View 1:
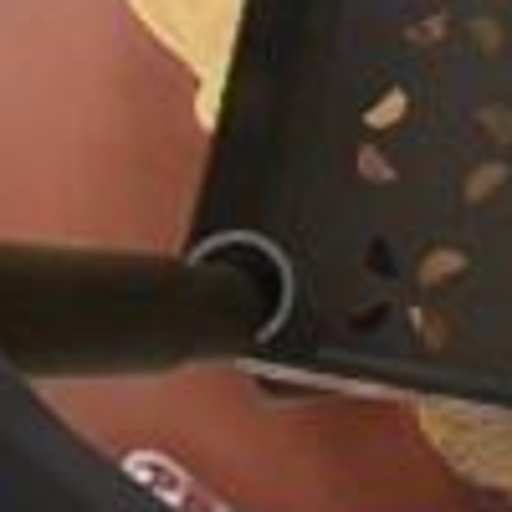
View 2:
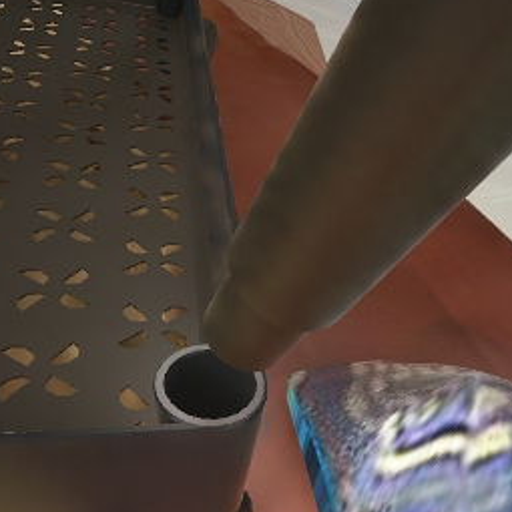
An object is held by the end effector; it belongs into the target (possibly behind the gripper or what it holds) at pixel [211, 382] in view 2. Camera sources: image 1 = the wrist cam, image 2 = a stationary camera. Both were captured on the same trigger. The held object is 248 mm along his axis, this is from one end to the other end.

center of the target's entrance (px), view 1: (234, 290)
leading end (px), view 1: (223, 314)
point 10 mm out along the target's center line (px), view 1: (218, 277)
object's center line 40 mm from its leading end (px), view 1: (31, 311)
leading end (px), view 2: (245, 332)
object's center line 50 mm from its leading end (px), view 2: (462, 50)
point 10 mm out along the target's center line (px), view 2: (213, 339)
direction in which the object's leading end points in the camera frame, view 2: [-0.46, 0.38, 0.80]
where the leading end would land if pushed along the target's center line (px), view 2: (240, 373)
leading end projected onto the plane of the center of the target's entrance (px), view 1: (237, 326)

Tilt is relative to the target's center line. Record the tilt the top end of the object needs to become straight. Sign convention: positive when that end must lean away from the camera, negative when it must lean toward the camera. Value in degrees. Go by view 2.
17°

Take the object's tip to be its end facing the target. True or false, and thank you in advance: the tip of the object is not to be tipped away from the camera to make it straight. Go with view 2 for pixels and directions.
True

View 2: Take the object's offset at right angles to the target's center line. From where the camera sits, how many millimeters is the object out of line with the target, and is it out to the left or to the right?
5 mm, to the right

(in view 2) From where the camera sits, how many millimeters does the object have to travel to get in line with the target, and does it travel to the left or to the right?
5 mm, to the left

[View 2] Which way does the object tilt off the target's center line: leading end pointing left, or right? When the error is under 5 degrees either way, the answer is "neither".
left

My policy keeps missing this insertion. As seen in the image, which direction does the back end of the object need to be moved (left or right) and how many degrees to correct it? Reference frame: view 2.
Left, 15 degrees

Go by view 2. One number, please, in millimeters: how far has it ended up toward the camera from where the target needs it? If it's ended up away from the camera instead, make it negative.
-2 mm
